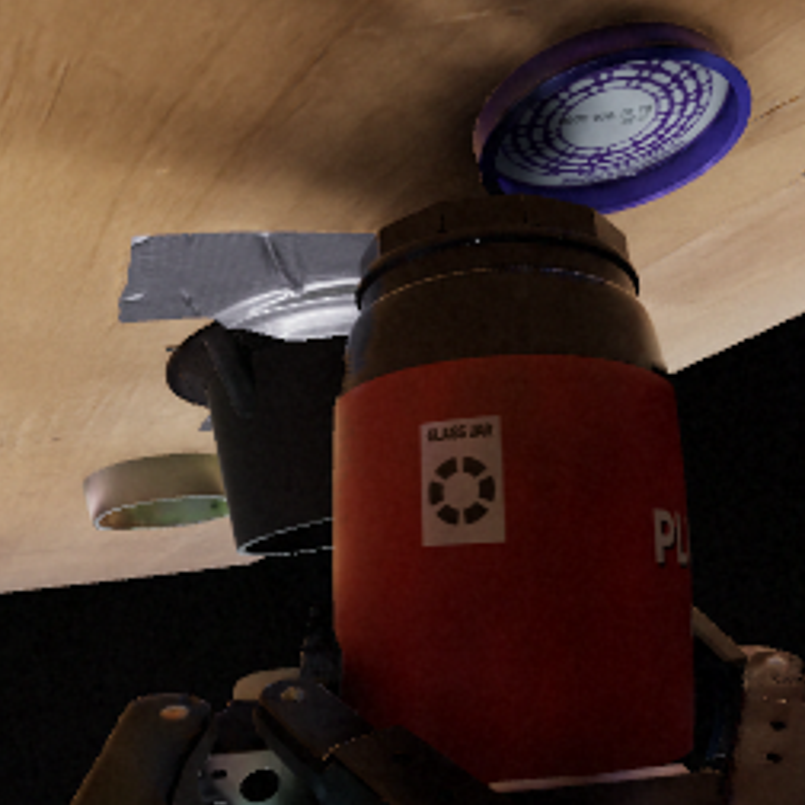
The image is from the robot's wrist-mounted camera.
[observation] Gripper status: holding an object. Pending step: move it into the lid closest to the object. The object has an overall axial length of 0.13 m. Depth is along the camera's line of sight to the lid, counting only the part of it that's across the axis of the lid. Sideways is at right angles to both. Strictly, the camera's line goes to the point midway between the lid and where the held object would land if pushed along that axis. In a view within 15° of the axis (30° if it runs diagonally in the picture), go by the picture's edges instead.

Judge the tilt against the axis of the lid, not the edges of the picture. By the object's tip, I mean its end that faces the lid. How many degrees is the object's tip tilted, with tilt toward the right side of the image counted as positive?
10°

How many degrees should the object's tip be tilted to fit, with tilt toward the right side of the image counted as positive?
-10°
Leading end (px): (494, 258)
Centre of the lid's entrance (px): (619, 143)
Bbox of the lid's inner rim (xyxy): [495, 60, 738, 210]
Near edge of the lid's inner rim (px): (604, 68)
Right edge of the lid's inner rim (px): (738, 109)
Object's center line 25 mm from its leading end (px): (501, 364)
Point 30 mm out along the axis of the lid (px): (664, 257)

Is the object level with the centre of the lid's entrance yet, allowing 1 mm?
No
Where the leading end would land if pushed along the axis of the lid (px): (473, 191)
